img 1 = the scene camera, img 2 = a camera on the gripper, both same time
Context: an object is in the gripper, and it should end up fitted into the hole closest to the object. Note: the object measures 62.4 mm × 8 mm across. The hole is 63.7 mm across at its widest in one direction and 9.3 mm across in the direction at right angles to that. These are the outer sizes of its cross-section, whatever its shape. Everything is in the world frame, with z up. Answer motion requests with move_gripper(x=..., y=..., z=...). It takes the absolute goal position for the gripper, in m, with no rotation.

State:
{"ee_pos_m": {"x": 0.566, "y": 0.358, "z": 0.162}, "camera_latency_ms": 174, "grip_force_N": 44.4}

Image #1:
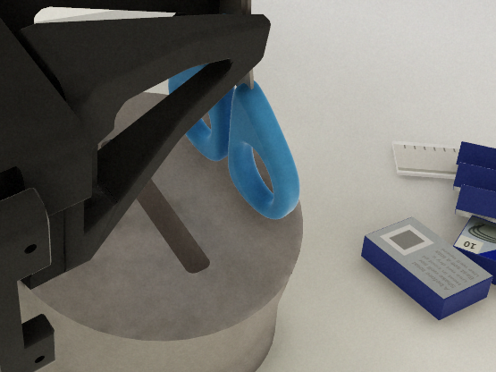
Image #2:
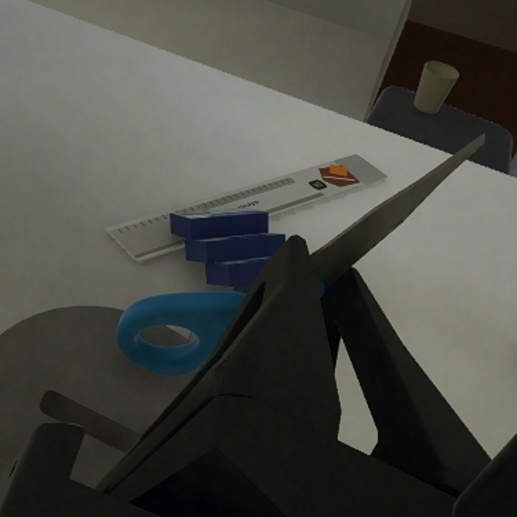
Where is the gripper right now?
{"x": 0.566, "y": 0.358, "z": 0.162}

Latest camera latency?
174 ms

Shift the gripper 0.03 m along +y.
move_gripper(x=0.566, y=0.388, z=0.162)
